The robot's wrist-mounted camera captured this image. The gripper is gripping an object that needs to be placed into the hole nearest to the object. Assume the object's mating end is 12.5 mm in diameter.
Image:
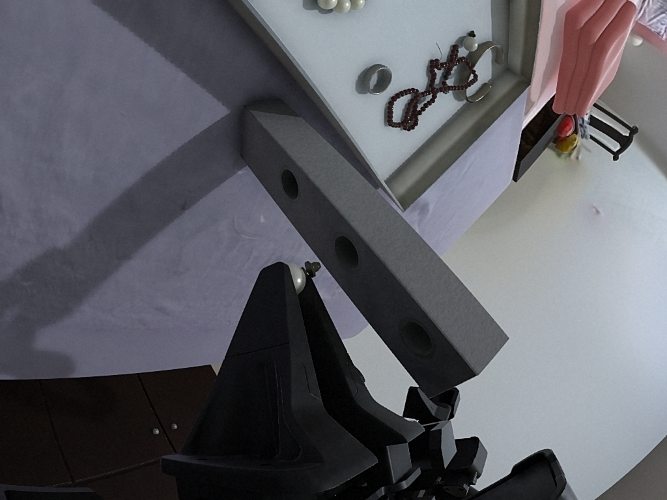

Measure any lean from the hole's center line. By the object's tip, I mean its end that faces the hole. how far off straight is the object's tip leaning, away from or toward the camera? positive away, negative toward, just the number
-8°
